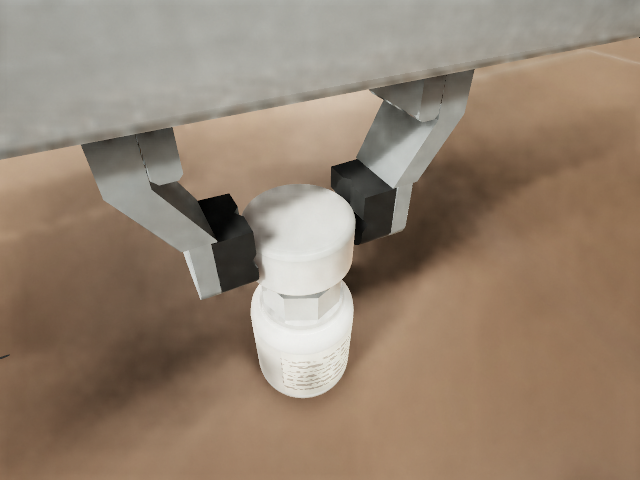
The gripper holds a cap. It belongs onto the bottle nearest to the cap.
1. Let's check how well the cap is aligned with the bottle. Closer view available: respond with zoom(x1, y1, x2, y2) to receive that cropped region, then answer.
zoom(210, 180, 380, 350)
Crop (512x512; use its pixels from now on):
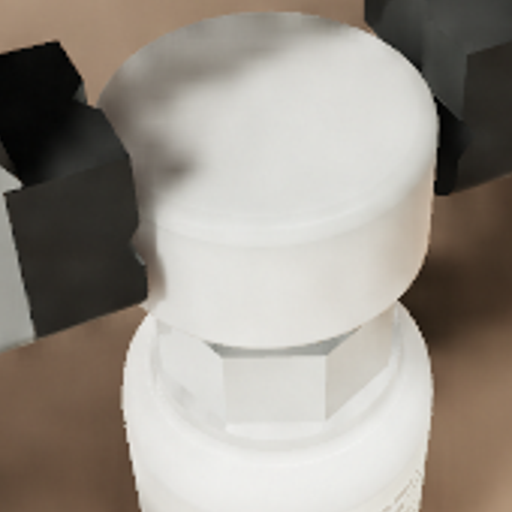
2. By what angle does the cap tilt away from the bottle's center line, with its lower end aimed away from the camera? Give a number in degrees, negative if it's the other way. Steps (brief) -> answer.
If it were straight, the cap would be seen about 43° from end-on
It's seen about 45° from end-on
Its top leans 45 - 43 = 2° farther from the camera, so its lower end points closer to the camera
=> -2
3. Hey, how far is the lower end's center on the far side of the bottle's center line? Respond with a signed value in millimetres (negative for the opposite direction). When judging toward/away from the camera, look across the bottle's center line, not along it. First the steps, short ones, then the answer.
Lower end at (269, 225), bottle at (274, 261)
Gap along the axis ≈ 5.6 mm
Pushed straight on, it lands at (270, 265)
Its miss has a component of 3.6 px closer to the camera
Scale that way ≈ 7.91 px/mm
Offset = 3.6 / 7.91 = 0.5 mm
=> -0.5
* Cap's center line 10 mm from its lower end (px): (266, 144)
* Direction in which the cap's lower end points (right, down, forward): [-0.01, 0.73, 0.69]
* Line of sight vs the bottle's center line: 41°
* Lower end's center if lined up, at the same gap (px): (273, 221)
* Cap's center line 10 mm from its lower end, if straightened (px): (266, 147)
